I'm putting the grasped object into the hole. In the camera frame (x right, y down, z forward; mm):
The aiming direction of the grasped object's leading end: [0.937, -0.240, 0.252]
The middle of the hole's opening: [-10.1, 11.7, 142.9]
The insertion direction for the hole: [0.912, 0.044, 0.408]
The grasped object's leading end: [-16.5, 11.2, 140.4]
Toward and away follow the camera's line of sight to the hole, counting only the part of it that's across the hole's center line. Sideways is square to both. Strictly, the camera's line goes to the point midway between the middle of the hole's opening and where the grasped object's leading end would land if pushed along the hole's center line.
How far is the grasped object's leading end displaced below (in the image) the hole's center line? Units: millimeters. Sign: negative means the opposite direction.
0

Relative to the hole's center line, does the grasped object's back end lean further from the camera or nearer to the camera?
further

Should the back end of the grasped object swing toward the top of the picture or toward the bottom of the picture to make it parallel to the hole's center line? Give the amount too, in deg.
16° up

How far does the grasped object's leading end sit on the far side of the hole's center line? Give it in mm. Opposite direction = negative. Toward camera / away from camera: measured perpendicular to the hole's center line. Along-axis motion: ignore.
0
